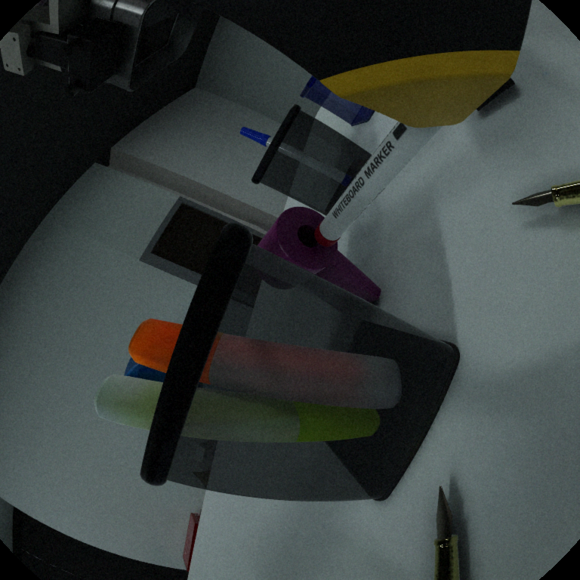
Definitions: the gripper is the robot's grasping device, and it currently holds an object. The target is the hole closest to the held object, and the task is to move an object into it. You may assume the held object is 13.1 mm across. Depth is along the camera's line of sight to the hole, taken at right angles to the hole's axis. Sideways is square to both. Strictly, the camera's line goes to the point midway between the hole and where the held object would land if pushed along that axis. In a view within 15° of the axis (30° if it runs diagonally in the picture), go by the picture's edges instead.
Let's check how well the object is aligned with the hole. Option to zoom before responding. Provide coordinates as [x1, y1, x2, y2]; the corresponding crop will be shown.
[280, 160, 410, 290]
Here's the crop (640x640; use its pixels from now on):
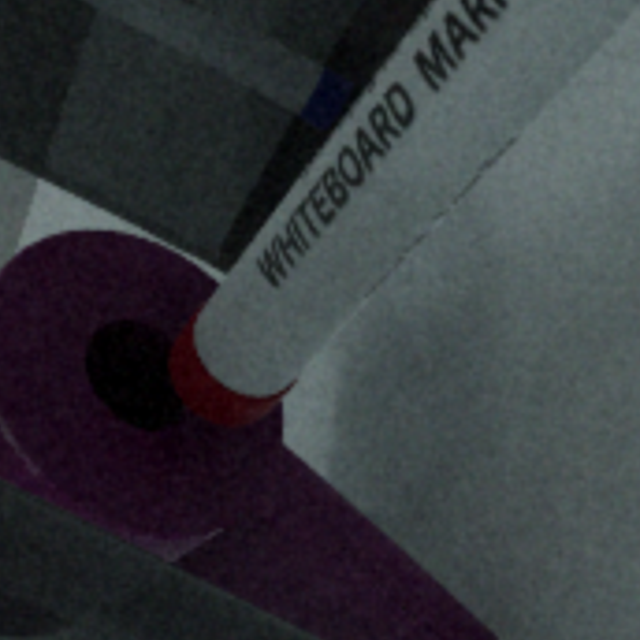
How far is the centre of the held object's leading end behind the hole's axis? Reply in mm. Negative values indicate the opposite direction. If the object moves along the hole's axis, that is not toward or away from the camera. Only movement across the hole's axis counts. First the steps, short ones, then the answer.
Leading end at (222, 375), hole at (141, 373)
Gap along the axis ≈ 6.0 mm
Pushed straight in, it lands at (195, 397)
Its miss has a component of 24.5 px away from the viewer
Scale that way ≈ 6.58 px/mm
Offset = 24.5 / 6.58 = 3.7 mm
=> 3.7
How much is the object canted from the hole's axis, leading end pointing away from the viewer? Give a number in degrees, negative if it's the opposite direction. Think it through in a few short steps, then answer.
If it were straight, the object would be seen about 43° from end-on
It's seen about 35° from end-on
Its back end leans 43 - 35 = 8° toward the viewer, so its leading end points away from the viewer
=> 8
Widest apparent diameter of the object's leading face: 116 px
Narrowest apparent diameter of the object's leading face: 94 px
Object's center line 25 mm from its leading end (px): (317, 261)
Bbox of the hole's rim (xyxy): [86, 319, 194, 430]
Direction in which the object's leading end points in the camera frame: [-0.25, 0.26, 0.93]
